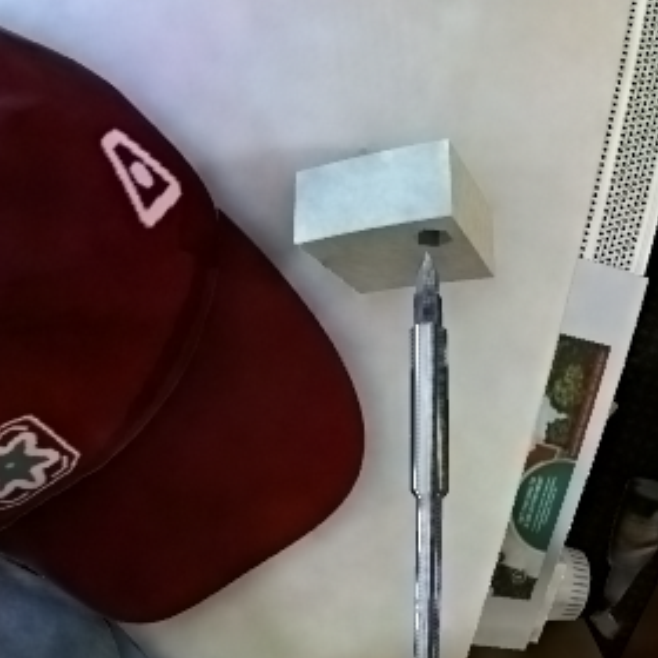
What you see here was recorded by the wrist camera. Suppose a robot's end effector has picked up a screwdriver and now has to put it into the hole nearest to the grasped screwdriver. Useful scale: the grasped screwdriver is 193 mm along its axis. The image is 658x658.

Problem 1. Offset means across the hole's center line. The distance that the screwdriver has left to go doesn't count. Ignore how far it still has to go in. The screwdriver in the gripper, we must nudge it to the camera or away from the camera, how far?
Away from the camera, 2.1 mm.
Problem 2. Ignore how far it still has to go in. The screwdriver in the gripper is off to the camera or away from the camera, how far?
To the camera, 2.1 mm.
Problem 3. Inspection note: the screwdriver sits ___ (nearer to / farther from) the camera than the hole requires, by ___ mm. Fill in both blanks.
Nearer to, 2.1 mm
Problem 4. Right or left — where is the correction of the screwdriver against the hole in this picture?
Right
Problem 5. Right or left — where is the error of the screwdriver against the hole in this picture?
Left
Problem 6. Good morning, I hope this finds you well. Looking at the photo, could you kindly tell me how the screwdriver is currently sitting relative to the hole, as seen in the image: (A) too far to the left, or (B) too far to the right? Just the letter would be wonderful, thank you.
A
